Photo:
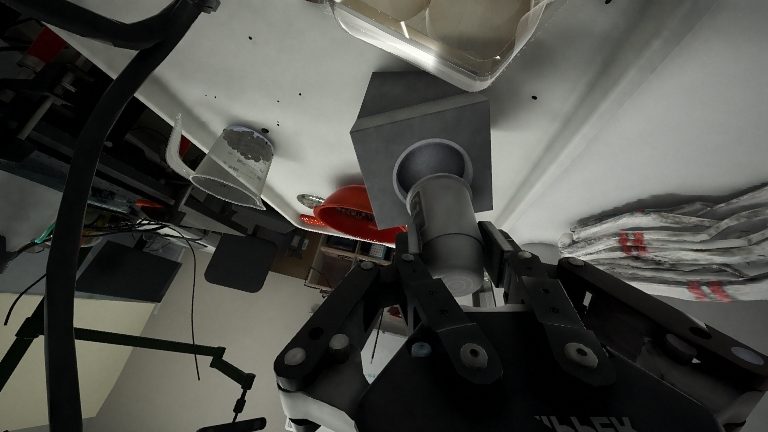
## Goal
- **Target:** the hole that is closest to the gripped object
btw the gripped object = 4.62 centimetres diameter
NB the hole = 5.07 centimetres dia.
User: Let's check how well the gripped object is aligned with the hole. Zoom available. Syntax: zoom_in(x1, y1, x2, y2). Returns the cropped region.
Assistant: zoom_in(270, 70, 520, 320)
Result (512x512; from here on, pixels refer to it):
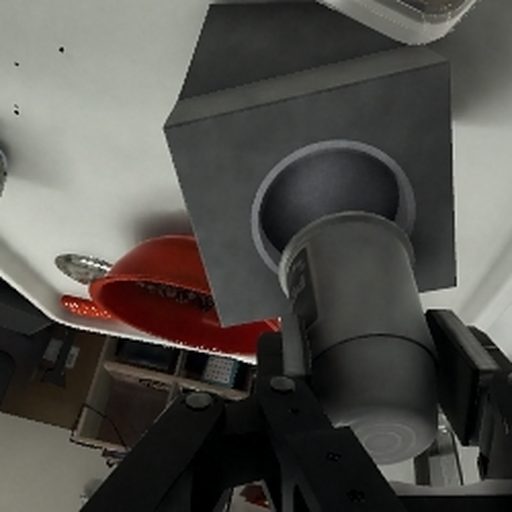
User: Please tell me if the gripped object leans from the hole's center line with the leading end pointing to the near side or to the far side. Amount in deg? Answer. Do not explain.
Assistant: 10° to the near side
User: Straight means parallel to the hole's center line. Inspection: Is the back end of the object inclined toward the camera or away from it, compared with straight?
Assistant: The back end is inclined 10° away from the camera.
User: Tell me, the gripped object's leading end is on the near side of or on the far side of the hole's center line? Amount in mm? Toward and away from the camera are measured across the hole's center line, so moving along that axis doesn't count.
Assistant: 15 mm to the far side
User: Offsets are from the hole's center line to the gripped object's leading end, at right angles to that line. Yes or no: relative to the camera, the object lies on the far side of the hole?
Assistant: Yes
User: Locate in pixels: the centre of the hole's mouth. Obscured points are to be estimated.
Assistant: (332, 221)
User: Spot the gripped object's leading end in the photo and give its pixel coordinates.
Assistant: (344, 266)
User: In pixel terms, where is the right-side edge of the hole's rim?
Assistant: (406, 199)
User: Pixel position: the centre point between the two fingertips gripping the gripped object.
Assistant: (360, 341)
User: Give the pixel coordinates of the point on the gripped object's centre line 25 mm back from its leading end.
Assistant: (355, 315)
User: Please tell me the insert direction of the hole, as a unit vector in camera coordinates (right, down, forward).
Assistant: [0.04, -0.52, 0.85]
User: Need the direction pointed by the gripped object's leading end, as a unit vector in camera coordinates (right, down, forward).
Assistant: [0.01, -0.67, 0.74]
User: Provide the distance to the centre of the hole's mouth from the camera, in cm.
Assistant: 19.5 cm
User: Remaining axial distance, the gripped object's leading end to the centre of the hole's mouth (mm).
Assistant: 5 mm
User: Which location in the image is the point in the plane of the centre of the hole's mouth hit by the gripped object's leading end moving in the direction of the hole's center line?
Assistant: (343, 259)
